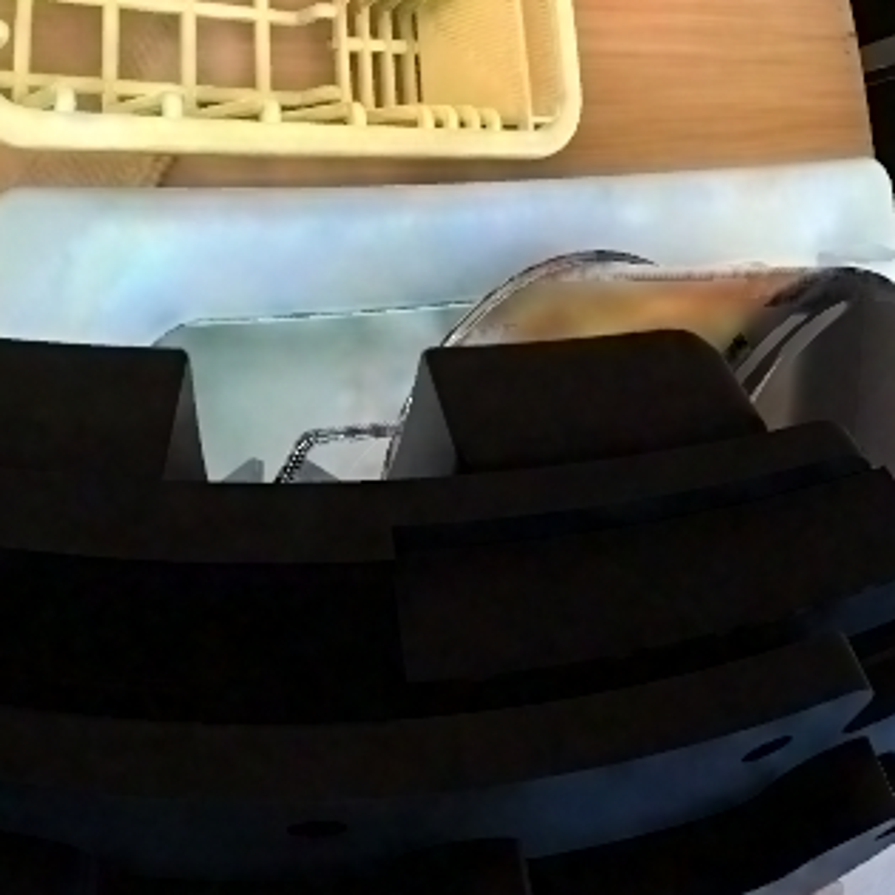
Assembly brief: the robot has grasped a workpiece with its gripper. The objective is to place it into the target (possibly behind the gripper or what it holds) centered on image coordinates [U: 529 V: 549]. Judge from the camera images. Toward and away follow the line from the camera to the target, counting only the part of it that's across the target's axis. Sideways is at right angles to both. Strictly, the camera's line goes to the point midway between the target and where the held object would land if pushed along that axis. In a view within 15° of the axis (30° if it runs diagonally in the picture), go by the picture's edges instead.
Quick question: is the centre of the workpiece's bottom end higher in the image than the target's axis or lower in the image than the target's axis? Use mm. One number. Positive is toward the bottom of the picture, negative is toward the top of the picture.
-20.2
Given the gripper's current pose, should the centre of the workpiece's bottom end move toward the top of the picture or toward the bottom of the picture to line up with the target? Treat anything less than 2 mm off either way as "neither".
down
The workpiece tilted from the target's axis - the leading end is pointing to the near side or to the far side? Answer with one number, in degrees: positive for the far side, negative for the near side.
-7.1
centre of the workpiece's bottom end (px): (579, 471)
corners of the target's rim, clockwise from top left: (127, 315), (786, 253), (779, 656), (160, 830)
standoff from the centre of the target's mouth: 17.0 mm
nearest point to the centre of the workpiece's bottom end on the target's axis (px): (569, 570)
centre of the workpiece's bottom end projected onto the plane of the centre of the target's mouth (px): (538, 457)
